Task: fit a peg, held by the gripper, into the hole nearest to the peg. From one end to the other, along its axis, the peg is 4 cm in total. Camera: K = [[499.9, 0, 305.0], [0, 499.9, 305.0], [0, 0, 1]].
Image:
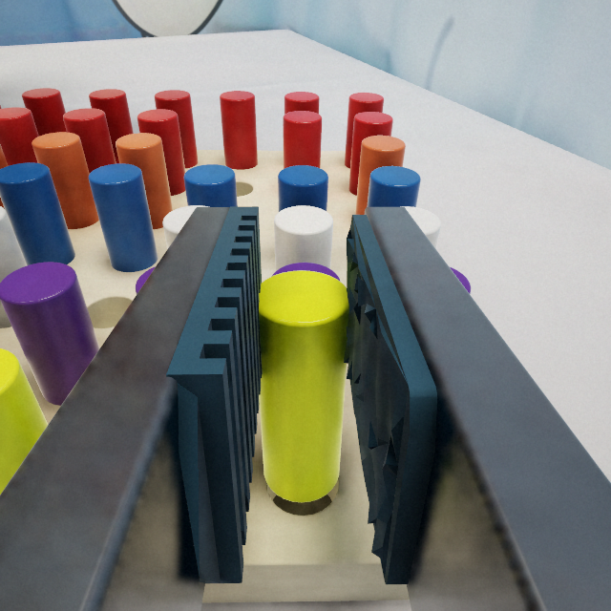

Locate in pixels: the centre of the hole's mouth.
(302, 480)
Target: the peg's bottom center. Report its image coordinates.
(301, 470)
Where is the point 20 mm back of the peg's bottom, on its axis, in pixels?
(301, 394)
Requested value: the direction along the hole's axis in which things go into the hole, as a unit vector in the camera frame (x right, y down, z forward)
[-0.02, 0.79, 0.61]
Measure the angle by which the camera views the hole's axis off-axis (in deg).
33
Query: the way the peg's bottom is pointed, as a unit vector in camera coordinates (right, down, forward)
[-0.01, 0.82, 0.57]
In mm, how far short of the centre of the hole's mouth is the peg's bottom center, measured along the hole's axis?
2.7 mm
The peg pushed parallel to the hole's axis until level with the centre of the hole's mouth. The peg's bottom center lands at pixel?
(301, 478)
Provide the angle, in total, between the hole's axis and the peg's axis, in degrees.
3
